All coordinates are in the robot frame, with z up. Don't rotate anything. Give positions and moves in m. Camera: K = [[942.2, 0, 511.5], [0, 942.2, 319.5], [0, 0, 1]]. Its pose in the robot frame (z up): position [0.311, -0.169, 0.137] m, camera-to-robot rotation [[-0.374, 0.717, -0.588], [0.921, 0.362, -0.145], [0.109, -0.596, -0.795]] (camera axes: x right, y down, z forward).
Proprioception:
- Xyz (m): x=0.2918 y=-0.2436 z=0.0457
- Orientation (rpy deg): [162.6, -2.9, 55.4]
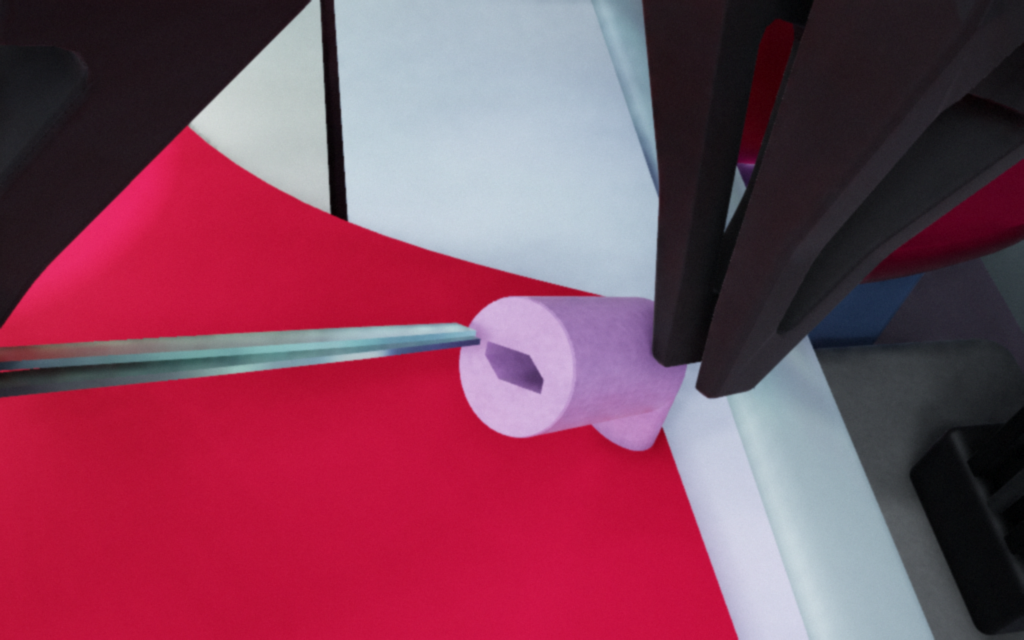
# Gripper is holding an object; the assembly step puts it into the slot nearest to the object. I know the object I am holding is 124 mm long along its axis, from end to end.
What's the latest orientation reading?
[162.6, -2.9, 55.4]
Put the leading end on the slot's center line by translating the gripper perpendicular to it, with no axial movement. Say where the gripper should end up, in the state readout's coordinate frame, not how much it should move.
x=0.2959 y=-0.2368 z=0.0455
